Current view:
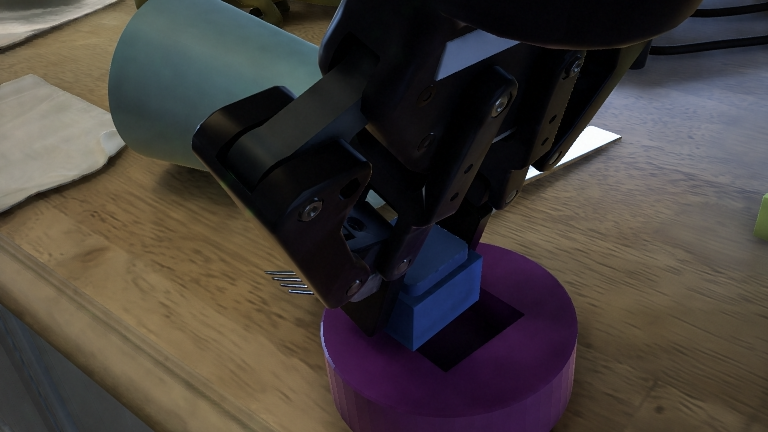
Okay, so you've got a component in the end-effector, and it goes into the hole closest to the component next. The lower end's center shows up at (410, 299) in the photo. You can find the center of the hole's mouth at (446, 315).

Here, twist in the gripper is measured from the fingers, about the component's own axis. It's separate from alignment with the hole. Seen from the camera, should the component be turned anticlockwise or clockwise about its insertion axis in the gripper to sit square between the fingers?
Clockwise
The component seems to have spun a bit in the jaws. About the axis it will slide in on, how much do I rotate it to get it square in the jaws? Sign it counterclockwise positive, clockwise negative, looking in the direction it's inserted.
-2.1°
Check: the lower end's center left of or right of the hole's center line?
left
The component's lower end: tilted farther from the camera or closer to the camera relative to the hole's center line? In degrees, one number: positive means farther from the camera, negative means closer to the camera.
3.9
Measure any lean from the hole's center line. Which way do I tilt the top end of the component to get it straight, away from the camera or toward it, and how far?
Away from the camera, 3.9 degrees
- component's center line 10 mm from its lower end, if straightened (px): (408, 276)
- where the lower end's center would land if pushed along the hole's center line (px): (411, 309)
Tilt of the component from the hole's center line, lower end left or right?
left
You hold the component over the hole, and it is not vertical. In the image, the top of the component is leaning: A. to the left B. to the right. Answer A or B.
B
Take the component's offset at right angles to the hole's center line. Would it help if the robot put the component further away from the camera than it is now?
No
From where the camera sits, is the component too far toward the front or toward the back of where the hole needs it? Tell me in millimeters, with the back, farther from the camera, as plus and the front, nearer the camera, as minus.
+3.7 mm
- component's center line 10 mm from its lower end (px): (410, 277)
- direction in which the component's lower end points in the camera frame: [0.02, 0.78, 0.63]
